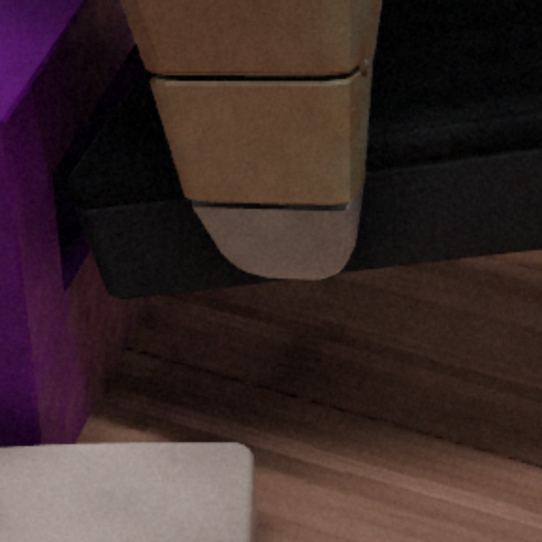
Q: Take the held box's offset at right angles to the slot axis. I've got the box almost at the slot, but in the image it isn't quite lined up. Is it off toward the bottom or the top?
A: bottom
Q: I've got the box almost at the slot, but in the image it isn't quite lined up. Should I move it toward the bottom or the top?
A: top
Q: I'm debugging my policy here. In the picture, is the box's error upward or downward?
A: Downward
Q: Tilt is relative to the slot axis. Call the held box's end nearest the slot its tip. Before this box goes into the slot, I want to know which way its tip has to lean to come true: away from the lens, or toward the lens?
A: Toward the lens
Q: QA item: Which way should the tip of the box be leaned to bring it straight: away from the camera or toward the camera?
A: The tip should be leaned 9° toward the camera.
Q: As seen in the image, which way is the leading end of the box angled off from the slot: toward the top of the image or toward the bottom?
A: bottom
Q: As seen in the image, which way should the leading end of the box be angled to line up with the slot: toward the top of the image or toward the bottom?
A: top
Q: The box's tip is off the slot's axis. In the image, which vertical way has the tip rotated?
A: Down
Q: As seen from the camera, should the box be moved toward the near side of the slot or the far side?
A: far
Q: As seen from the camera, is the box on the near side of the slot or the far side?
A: near
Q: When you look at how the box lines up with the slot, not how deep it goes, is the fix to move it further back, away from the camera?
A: Yes
